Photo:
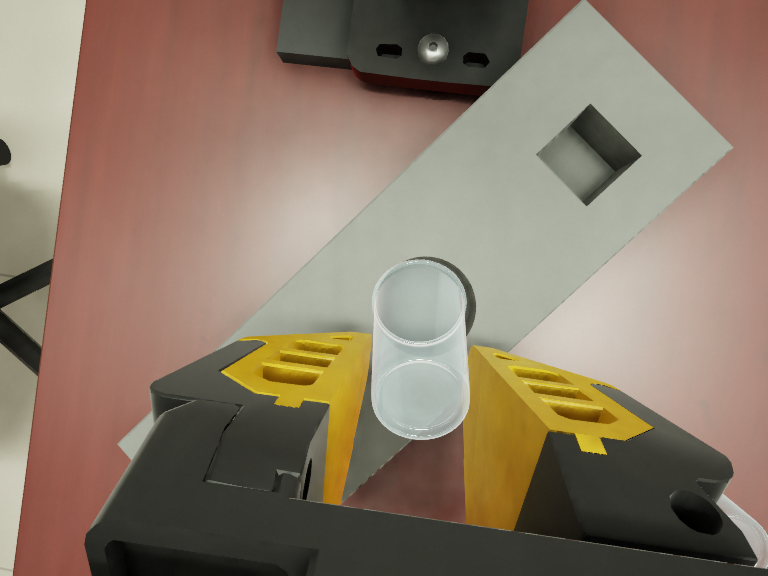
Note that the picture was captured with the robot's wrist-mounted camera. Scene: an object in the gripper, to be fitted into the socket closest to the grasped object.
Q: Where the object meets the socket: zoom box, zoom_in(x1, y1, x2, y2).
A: zoom_in(300, 150, 580, 430)
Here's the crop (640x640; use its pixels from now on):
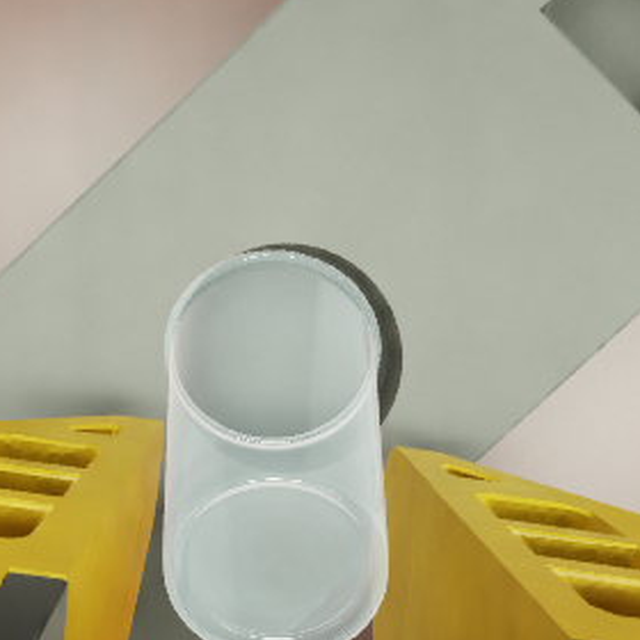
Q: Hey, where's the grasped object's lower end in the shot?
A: (271, 350)
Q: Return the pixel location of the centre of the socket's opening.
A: (286, 358)
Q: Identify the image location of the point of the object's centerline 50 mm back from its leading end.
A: (274, 545)
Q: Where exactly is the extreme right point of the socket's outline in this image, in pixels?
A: (402, 358)
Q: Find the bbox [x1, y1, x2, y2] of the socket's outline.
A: [172, 243, 402, 472]
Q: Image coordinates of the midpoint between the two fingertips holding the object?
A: (272, 486)
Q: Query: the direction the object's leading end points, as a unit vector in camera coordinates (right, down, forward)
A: [0.06, -0.39, 0.92]
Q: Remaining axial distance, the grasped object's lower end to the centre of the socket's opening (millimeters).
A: Can't tell exactly when looking along the axis: about 0 to 18 mm. A look from the side would settle it.
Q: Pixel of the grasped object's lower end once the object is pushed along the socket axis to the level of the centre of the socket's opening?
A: (272, 348)
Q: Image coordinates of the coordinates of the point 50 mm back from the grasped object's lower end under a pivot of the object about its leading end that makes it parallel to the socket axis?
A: (267, 366)
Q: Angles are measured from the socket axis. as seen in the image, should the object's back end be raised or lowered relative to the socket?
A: it should be raised.
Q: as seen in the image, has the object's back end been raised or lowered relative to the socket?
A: it's been lowered.
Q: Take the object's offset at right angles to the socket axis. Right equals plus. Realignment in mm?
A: 2 mm
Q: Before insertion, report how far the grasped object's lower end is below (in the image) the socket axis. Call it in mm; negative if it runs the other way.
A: -1
